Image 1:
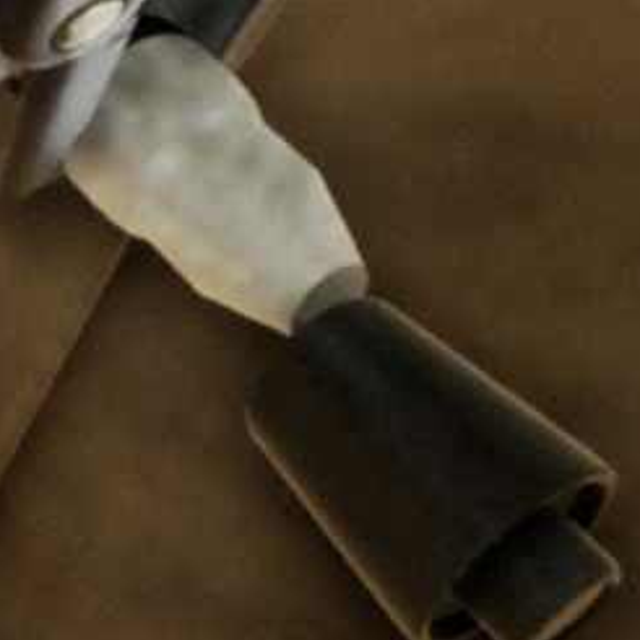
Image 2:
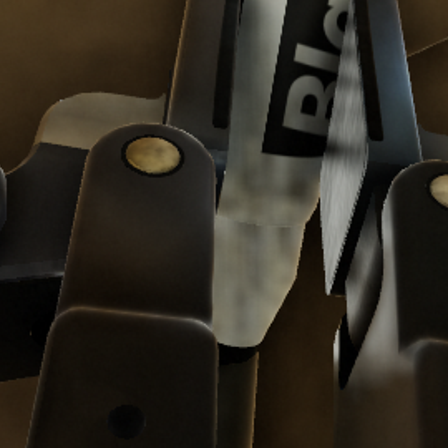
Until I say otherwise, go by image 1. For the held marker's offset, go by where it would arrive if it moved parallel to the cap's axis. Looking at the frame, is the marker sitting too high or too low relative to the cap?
Too high
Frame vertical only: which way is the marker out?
Toward the top
